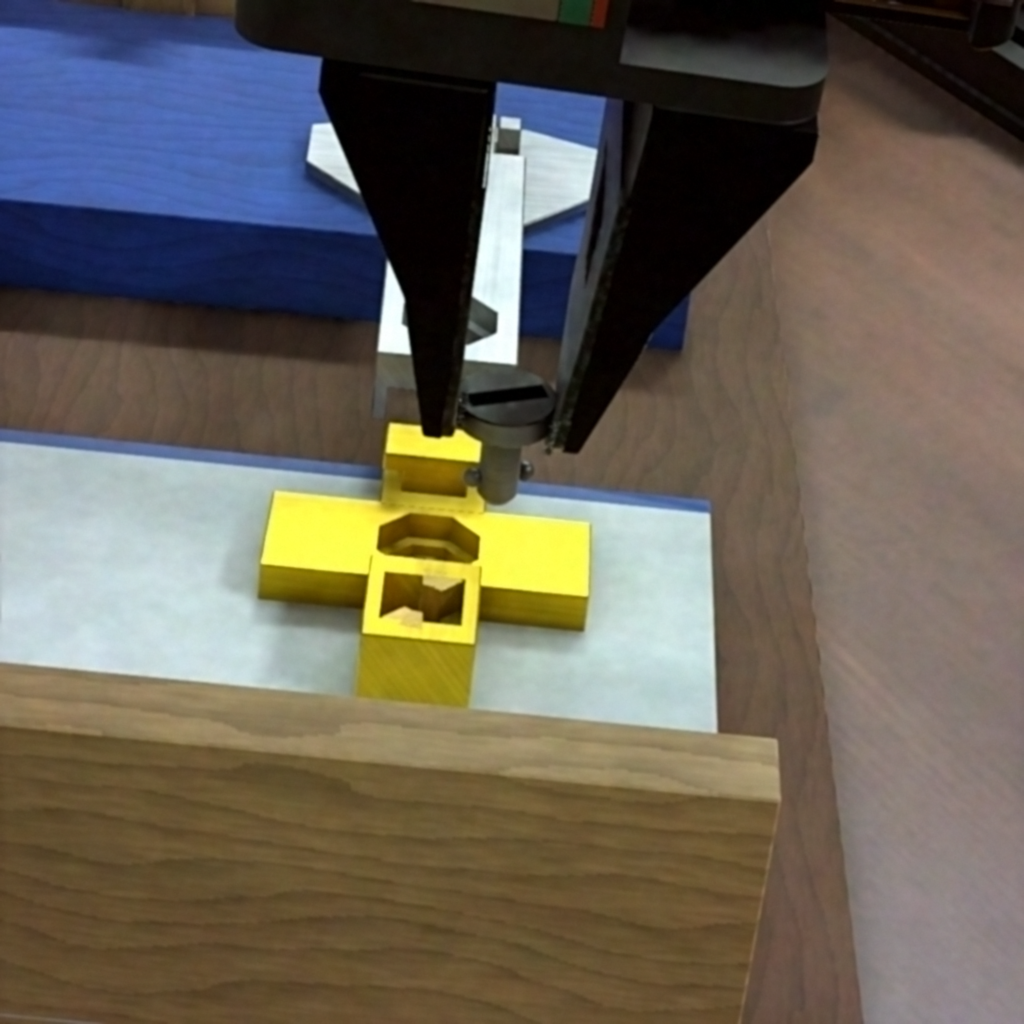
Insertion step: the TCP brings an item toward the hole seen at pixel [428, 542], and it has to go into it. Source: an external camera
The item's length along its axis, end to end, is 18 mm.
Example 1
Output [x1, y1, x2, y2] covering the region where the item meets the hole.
[320, 300, 680, 660]
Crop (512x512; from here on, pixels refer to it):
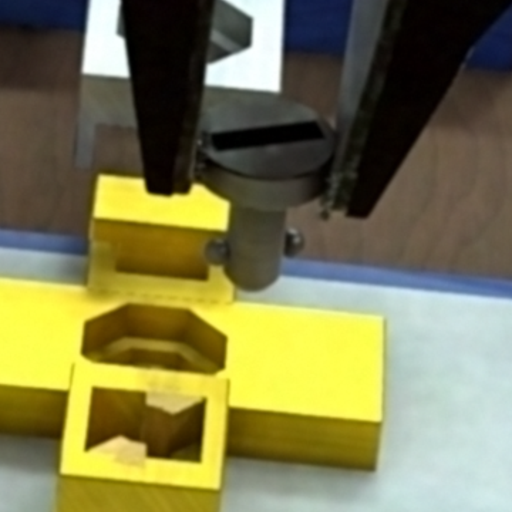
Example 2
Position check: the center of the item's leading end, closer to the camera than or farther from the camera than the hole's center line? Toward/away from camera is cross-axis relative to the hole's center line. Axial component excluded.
Closer
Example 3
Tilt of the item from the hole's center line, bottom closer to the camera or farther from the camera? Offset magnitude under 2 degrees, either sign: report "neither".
Farther
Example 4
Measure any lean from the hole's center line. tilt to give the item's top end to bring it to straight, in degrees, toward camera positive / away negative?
-4°
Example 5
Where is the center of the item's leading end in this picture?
(250, 281)
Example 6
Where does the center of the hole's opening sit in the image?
(154, 345)
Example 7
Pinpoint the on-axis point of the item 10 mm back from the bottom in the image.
(258, 203)
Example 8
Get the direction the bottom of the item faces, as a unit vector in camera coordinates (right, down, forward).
[-0.09, 0.79, 0.61]
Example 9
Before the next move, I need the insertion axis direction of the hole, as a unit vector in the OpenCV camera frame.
[-0.10, 0.83, 0.54]
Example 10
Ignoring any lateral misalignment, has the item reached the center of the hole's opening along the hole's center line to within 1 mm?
No
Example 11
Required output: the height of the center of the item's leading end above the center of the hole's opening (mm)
9.9
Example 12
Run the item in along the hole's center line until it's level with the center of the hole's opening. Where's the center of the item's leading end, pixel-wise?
(241, 362)
